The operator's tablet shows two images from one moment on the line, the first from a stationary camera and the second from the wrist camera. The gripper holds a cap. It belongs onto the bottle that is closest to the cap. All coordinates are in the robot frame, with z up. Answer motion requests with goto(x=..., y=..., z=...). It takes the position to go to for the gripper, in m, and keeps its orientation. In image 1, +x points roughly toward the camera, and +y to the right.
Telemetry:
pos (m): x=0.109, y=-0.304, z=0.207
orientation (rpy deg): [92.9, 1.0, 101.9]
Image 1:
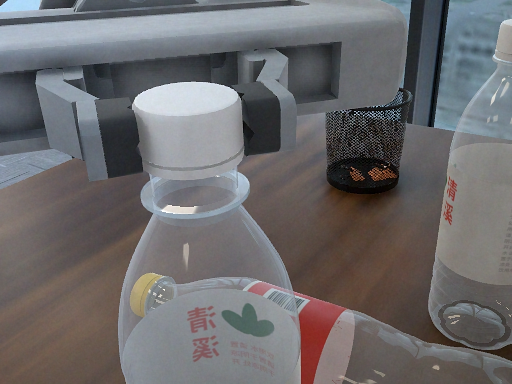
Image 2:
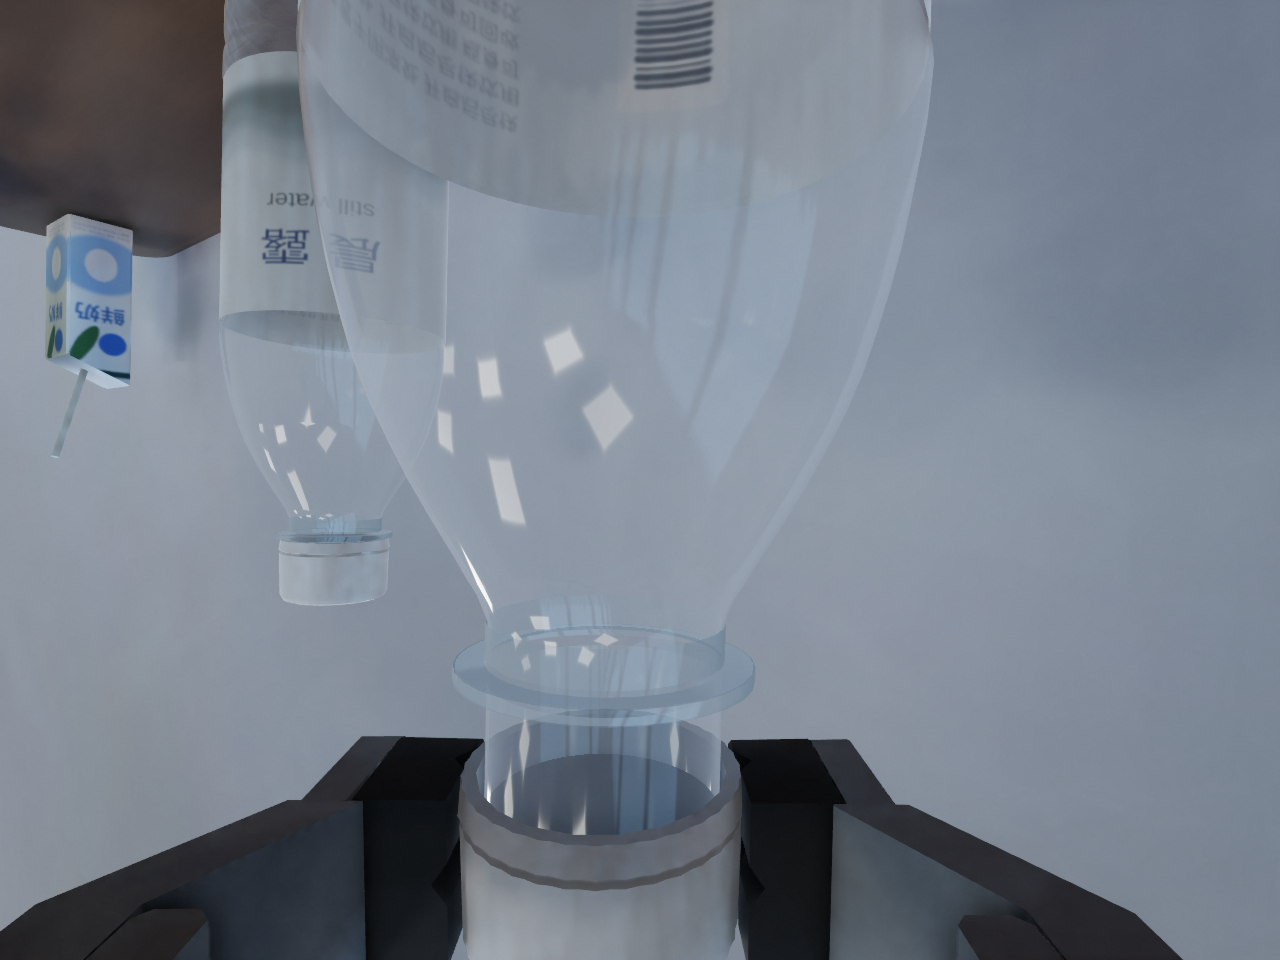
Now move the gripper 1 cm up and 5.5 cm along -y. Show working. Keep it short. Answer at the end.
Now at x=0.109, y=-0.304, z=0.207
Move by x=0.000, y=-0.055, z=0.010
x: 0.109 + 0.000 = 0.109
y: -0.304 - 0.055 = -0.359
z: 0.207 + 0.010 = 0.217
So: goto(x=0.109, y=-0.359, z=0.217)
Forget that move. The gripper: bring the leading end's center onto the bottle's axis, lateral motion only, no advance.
goto(x=0.109, y=-0.304, z=0.207)
